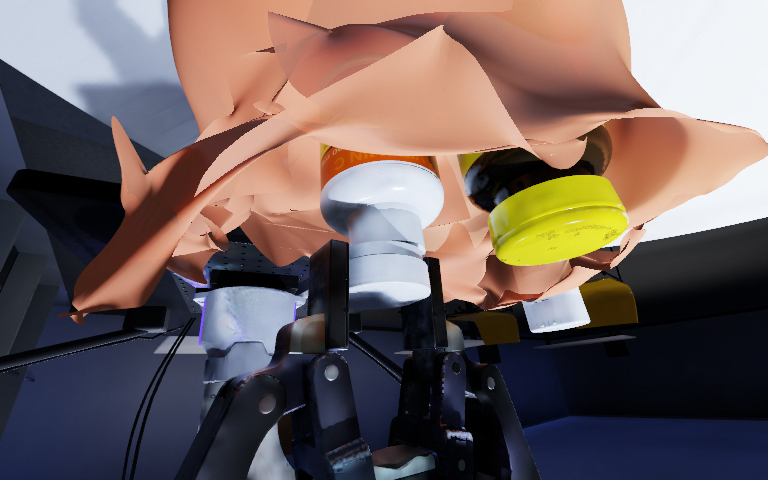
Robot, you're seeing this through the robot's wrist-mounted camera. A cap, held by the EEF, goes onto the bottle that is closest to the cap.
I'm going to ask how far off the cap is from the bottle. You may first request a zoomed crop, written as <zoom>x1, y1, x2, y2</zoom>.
<zoom>300, 200, 470, 370</zoom>
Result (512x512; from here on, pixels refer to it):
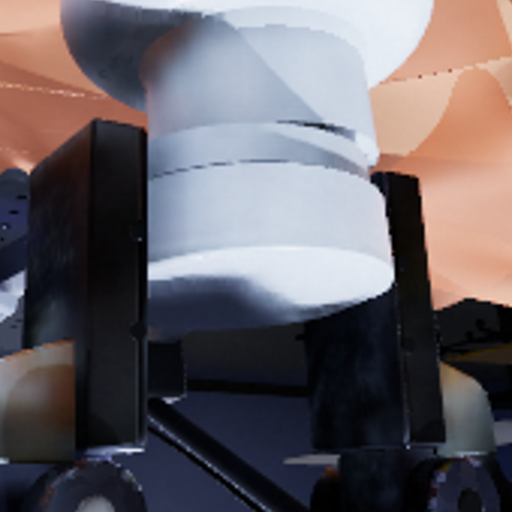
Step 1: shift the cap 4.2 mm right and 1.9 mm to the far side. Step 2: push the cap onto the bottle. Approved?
Yes. It's already straight, so go ahead.
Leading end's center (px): (235,178)
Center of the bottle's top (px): (265,169)
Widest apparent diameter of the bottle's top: 229 px
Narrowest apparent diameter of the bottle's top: 82 px
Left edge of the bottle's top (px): (150,181)
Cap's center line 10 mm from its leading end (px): (240,248)
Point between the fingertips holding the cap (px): (233,163)
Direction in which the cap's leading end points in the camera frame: [-0.08, -0.90, 0.42]
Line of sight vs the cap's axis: 69°
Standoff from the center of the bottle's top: 1.7 mm
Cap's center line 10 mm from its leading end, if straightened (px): (242,248)
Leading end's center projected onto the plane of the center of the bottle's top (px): (234,167)
